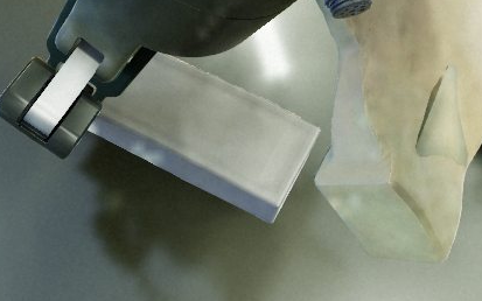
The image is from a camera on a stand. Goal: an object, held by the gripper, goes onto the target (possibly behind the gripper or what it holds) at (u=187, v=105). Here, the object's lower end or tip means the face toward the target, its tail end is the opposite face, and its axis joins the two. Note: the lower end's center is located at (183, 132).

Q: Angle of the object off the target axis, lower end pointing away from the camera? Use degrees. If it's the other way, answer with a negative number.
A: -3.9
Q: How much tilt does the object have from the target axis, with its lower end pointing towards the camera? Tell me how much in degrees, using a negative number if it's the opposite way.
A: +3.9
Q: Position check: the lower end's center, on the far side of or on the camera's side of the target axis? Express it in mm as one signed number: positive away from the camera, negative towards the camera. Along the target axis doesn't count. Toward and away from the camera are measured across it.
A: -22.4
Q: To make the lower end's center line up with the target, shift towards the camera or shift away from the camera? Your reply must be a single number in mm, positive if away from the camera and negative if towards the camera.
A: +22.4
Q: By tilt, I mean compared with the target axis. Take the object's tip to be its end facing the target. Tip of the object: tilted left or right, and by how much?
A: Right by 2.0°
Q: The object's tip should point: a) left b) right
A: a
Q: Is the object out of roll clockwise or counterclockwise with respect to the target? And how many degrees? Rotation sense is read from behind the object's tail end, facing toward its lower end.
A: Clockwise, 2.8°
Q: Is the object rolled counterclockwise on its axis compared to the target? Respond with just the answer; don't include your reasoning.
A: No
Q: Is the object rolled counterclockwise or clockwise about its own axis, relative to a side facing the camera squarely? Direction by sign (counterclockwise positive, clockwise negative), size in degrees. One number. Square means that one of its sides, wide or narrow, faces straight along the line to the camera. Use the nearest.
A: -33.3
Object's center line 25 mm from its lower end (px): (181, 108)
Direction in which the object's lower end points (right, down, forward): [-0.05, 0.37, 0.93]
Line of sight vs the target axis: 27.6°
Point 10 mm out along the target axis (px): (187, 97)
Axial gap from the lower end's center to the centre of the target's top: 11.4 mm
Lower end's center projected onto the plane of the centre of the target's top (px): (183, 141)
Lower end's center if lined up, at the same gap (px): (188, 96)
